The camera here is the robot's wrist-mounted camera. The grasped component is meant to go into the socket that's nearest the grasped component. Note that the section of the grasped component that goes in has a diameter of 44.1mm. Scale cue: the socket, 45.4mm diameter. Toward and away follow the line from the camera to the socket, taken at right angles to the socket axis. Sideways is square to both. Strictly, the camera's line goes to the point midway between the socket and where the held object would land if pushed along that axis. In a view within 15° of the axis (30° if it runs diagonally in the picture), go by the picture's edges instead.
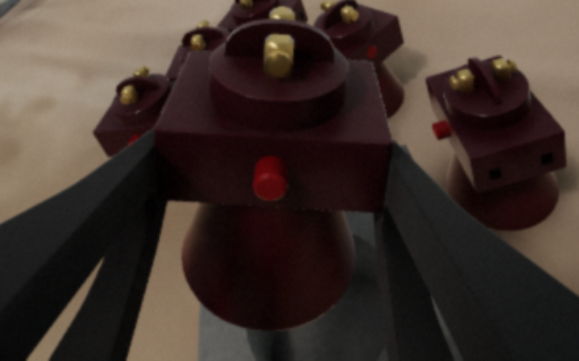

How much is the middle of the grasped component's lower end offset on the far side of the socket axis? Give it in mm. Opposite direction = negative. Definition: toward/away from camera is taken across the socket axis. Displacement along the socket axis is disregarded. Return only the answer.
-3
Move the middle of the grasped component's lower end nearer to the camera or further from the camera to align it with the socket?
Further
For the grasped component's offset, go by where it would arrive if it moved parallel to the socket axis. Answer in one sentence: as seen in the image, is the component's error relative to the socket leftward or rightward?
Its error is leftward.
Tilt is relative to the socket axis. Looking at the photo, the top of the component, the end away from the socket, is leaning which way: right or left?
right
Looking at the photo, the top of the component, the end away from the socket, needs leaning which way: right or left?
left
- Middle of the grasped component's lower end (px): (269, 246)
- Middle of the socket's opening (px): (319, 300)
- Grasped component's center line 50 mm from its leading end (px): (278, 77)
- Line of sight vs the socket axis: 33°
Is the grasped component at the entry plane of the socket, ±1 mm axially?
No
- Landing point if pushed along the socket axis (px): (305, 319)
